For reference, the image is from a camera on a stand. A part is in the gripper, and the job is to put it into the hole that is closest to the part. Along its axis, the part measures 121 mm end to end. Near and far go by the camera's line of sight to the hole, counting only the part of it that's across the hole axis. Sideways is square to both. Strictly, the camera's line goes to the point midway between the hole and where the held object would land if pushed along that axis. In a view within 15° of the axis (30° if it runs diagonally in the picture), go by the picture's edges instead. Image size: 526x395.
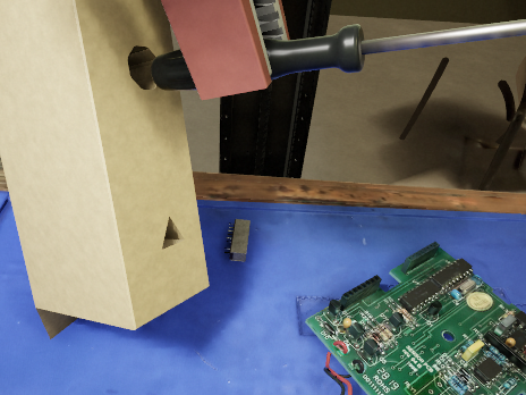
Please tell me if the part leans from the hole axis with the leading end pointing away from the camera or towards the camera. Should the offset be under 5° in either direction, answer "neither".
Towards
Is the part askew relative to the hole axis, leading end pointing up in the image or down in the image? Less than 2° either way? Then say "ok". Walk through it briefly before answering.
Leading end at (157, 73)
50 mm back along its center line: (324, 52)
If it were straight, that would be at (312, 34)
The difference has a component of 21.4 px down in the image
At about 4.45 px/mm, that's 21.4 / 4.45 = 4.8 mm
Its back end leans asin(4.8 / 50) = 6° that way, so its leading end points up in the image
Final answer: Up
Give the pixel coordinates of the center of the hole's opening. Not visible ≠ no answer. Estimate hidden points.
(144, 68)
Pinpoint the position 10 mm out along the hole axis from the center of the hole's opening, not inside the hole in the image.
(169, 61)
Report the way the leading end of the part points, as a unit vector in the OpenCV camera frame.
[-0.92, -0.02, 0.40]
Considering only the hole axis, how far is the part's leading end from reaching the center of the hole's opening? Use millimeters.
3.6 mm
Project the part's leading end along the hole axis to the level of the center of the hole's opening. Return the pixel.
(149, 75)
